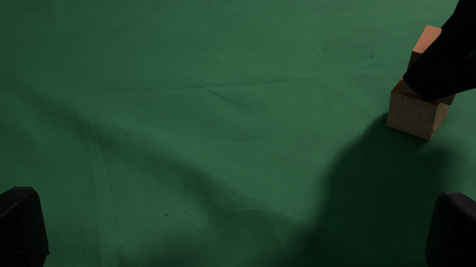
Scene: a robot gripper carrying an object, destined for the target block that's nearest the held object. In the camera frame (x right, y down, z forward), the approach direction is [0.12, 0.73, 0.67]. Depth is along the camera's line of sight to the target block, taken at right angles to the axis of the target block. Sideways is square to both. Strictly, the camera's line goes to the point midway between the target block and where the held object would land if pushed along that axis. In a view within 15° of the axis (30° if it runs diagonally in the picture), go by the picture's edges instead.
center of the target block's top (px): (423, 85)
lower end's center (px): (432, 83)
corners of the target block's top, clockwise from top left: (410, 66), (456, 78), (437, 106), (390, 91)
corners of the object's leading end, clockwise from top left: (415, 63), (462, 77), (450, 106), (401, 90)
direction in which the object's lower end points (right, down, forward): [0.04, 0.70, 0.71]
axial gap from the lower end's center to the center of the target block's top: 4.6 mm
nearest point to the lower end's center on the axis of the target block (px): (424, 79)
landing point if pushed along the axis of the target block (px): (431, 89)
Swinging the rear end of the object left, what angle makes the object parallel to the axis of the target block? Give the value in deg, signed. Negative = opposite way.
6
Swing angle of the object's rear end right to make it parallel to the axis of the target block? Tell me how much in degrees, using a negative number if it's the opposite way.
-6
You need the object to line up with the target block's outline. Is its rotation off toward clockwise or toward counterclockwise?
It's off toward counterclockwise.
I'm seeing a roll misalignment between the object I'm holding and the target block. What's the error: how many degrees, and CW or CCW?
7° CCW
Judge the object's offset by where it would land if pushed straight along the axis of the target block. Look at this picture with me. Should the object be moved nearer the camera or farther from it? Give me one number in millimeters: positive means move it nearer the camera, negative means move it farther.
-3.8 mm
